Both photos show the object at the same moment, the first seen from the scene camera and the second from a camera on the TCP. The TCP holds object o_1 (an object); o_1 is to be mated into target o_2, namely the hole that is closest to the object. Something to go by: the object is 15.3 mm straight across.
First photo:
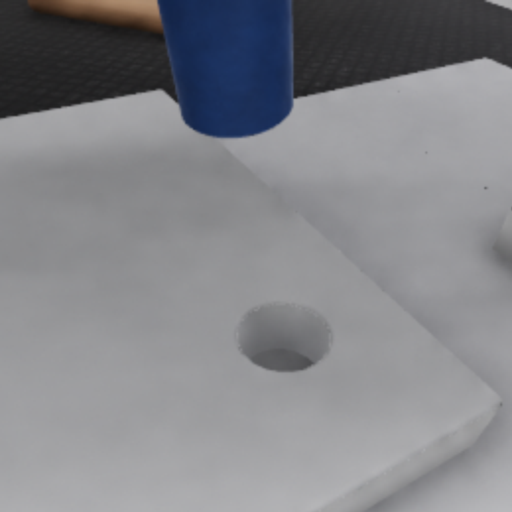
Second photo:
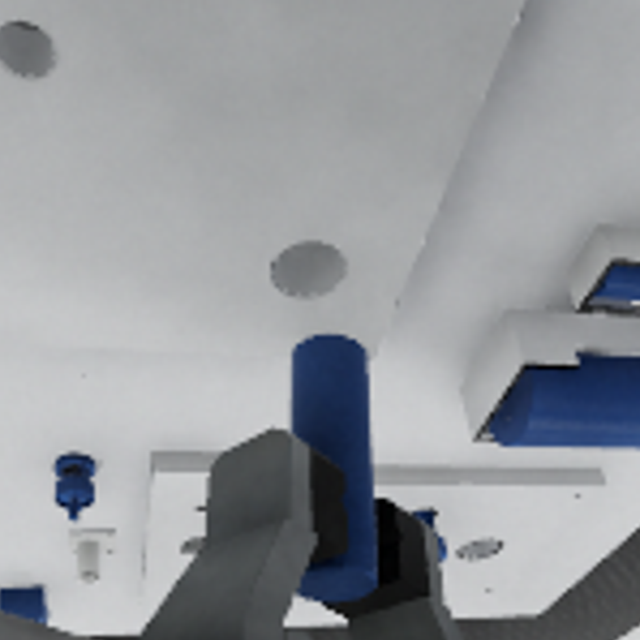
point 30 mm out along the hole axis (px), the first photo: (296, 177)
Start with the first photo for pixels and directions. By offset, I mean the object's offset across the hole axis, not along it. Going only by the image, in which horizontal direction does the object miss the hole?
Leftward
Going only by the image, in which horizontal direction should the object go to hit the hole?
Rightward
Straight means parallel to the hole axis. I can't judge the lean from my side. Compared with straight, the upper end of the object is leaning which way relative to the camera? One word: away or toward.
toward
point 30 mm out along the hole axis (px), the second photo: (326, 374)
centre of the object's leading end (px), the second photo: (329, 357)
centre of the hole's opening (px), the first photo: (283, 333)
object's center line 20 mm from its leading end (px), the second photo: (330, 441)
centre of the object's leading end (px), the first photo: (237, 110)
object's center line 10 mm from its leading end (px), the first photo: (227, 22)
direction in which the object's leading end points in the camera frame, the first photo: [0.06, 0.56, 0.83]
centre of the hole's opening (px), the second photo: (309, 271)
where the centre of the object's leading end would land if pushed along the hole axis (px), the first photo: (241, 301)
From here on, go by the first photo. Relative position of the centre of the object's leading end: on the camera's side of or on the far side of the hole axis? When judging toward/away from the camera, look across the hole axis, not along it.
far side
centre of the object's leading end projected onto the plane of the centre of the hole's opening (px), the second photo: (308, 233)
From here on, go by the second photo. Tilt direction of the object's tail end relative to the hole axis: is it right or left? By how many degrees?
7° left
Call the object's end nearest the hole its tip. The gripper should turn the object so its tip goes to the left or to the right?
So the tip goes to the left.
